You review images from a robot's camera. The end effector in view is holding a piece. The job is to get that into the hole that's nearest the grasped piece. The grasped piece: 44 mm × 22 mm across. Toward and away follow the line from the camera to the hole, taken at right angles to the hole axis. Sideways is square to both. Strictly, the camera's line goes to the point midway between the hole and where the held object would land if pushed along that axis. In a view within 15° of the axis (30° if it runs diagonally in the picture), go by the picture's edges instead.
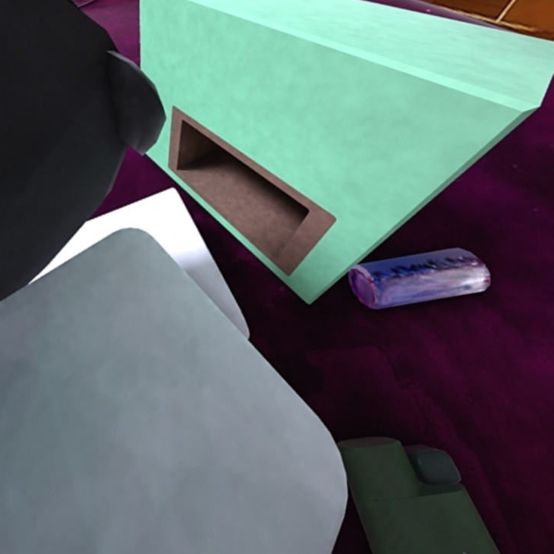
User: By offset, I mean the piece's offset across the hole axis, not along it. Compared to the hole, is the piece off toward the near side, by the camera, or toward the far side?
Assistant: Toward the near side, 10 mm.
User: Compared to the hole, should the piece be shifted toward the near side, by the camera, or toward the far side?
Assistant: Toward the far side, 10 mm.
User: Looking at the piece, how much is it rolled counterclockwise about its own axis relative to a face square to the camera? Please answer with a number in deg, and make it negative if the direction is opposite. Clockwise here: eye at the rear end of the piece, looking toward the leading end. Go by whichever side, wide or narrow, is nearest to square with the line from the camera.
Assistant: +3
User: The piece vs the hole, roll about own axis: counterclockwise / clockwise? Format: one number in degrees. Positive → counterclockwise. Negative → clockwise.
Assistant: -1
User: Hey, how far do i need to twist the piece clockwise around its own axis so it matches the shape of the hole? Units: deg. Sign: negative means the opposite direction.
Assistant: -1
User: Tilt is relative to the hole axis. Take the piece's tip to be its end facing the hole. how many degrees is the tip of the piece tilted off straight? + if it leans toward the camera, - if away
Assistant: -4°
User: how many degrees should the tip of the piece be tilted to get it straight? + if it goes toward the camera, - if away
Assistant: +4°
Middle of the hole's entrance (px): [226, 185]
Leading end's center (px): [205, 330]
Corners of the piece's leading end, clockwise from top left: [141, 222], [349, 448], [277, 449], [137, 274]
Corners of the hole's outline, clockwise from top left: [182, 118], [310, 210], [276, 259], [176, 170]
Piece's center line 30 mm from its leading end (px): [45, 503]
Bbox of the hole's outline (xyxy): [176, 118, 310, 259]
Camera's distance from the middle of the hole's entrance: 8.3 cm
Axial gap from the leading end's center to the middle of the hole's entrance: 34 mm
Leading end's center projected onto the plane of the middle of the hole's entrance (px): [303, 235]
